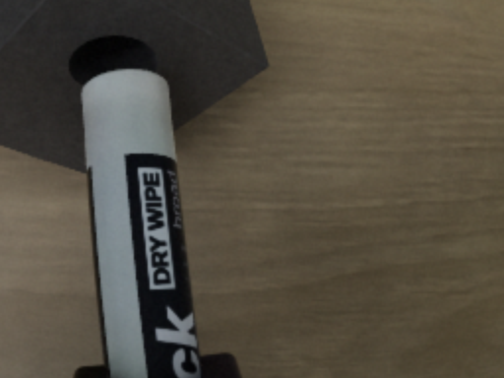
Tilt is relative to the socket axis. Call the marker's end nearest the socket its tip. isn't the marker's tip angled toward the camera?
yes
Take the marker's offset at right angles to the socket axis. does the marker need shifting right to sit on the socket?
no
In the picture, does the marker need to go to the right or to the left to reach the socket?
It needs to go to the left.
